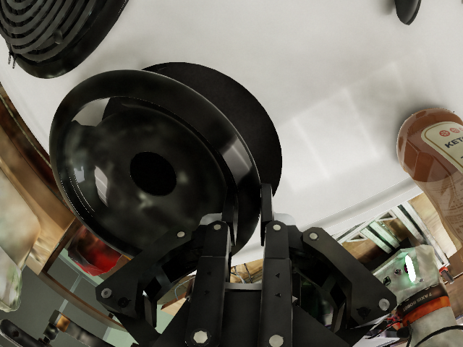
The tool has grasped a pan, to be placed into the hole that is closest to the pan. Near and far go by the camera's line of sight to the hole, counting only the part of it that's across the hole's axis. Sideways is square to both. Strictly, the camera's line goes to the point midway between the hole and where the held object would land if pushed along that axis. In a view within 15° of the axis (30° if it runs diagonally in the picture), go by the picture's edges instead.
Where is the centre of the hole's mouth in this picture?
(180, 163)

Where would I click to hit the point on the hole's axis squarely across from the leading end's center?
(176, 170)

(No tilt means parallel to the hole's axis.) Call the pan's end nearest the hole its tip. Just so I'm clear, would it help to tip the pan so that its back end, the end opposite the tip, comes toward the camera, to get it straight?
No

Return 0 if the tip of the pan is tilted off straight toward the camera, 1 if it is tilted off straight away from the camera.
1

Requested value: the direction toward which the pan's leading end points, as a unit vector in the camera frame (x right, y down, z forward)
[0.10, -0.53, 0.84]

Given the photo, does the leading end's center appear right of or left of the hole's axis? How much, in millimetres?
Left, 15.1 mm

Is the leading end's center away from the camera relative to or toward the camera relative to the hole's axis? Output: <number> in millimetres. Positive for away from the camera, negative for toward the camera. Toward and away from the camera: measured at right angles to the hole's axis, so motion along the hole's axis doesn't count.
+20.6

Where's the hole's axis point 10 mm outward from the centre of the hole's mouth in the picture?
(176, 169)

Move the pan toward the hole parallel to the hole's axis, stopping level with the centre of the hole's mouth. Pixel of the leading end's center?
(158, 167)

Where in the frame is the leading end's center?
(152, 174)

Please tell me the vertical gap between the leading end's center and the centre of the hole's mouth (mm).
11.4 mm

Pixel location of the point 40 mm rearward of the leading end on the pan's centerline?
(133, 201)

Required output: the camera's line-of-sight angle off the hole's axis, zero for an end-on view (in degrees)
39°

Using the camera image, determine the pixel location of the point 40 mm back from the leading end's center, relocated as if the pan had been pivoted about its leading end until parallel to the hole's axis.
(131, 202)

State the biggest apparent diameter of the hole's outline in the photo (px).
190 px

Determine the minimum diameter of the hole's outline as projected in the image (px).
157 px

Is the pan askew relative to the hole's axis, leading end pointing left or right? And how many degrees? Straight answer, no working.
Left, 1°

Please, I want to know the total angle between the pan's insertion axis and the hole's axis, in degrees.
4°
